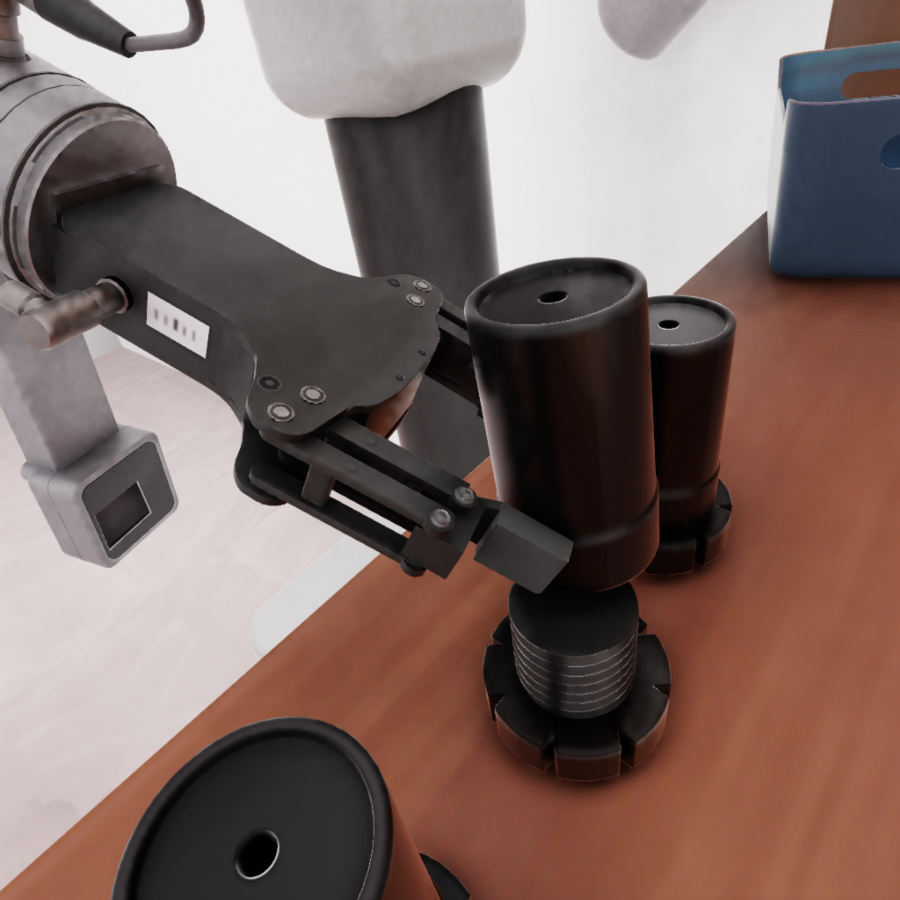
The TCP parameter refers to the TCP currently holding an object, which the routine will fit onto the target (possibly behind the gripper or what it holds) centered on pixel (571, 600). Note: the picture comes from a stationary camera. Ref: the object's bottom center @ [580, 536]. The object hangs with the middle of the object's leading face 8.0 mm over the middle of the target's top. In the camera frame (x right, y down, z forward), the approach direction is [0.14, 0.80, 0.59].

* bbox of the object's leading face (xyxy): [506, 487, 659, 593]
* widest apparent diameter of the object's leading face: 153 px
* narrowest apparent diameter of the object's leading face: 106 px
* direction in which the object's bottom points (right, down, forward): [0.20, 0.80, 0.56]
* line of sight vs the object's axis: 46°
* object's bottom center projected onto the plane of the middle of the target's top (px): [580, 555]

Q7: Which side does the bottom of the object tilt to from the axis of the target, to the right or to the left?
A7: right

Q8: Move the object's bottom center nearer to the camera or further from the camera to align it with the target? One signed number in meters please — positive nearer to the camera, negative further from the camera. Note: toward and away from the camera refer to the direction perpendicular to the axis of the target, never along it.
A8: 0.0169

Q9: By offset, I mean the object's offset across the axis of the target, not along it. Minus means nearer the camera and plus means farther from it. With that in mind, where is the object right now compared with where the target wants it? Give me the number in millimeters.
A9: +16.9 mm

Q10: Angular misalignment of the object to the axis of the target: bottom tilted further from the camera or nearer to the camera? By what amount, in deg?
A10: nearer, 1°

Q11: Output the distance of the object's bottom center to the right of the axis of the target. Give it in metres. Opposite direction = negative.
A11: 0.0028
